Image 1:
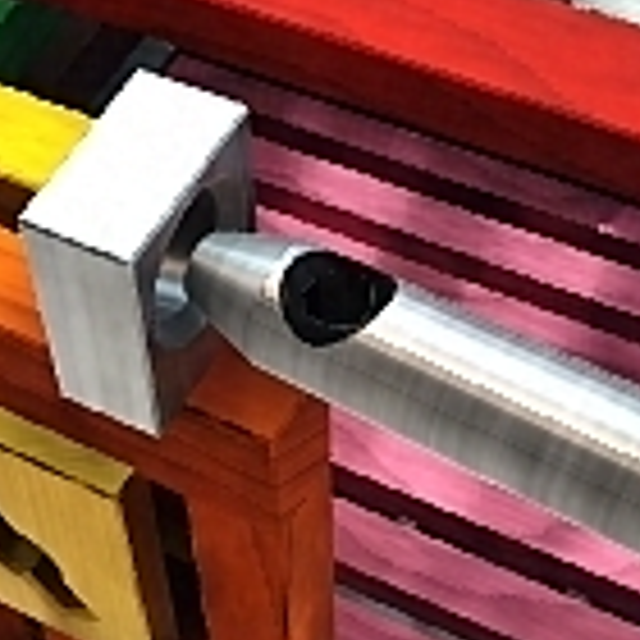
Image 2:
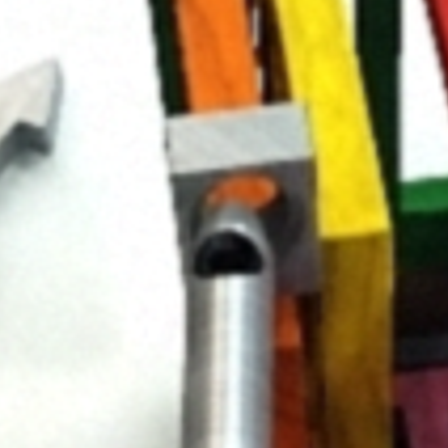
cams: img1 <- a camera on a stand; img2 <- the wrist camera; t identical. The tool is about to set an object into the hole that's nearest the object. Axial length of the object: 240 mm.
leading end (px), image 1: [203, 265]
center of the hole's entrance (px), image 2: [247, 221]
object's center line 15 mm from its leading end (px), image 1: [415, 365]

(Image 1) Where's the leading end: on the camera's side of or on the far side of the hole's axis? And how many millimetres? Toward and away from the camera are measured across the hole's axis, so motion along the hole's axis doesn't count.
2.4 mm to the camera's side

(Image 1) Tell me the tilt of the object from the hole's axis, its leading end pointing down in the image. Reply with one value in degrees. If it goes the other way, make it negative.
-3.6
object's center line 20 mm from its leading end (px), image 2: [228, 362]
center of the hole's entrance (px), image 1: [199, 261]

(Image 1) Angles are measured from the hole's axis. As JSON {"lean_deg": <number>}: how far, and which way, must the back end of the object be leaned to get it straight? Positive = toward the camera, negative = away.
{"lean_deg": -5.7}

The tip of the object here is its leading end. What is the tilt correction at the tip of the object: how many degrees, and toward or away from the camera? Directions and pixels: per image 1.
5.7° toward the camera
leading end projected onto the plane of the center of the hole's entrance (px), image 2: [230, 207]
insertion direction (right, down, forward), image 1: [-0.85, -0.38, 0.37]
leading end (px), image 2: [232, 216]
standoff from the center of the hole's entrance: 1.3 mm
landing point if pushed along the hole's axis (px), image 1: [184, 257]

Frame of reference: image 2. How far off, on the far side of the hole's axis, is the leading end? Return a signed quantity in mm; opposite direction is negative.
-2.0

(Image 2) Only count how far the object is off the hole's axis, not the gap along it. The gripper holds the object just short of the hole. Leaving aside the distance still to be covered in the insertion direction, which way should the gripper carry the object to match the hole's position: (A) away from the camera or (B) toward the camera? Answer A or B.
A
